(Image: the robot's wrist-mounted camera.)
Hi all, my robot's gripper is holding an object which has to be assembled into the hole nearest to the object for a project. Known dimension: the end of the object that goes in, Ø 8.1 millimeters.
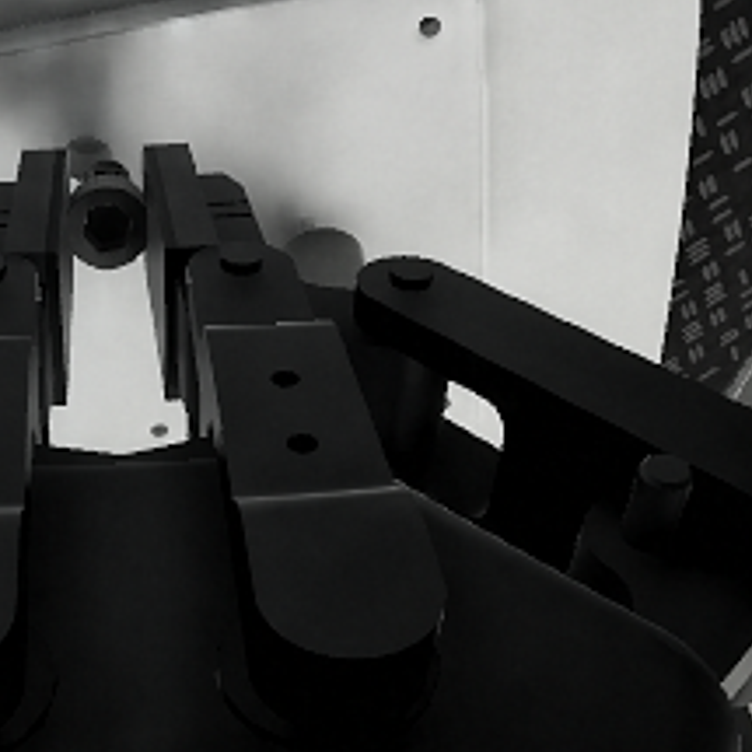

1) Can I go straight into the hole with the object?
Not yet. Tilt the object's rear end 20 deg away from the camera, pivoting on its leading end. Shift the object 3.5 mm left and 2.1 mm towards the camera. Then push it straight in.
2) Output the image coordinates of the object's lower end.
(107, 182)
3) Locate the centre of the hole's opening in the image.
(87, 159)
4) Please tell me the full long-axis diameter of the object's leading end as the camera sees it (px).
48 px
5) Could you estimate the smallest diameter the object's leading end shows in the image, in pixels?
46 px
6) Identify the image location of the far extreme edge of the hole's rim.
(86, 181)
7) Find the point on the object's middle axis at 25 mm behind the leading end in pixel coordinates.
(107, 222)
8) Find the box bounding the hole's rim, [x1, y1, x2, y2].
[61, 138, 112, 181]
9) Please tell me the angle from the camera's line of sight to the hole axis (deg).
32 deg
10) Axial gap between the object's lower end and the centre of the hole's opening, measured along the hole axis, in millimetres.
4.0 mm
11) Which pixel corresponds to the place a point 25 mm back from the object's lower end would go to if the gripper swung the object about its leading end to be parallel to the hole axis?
(107, 273)
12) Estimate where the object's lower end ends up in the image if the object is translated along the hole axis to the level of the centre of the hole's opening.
(107, 170)
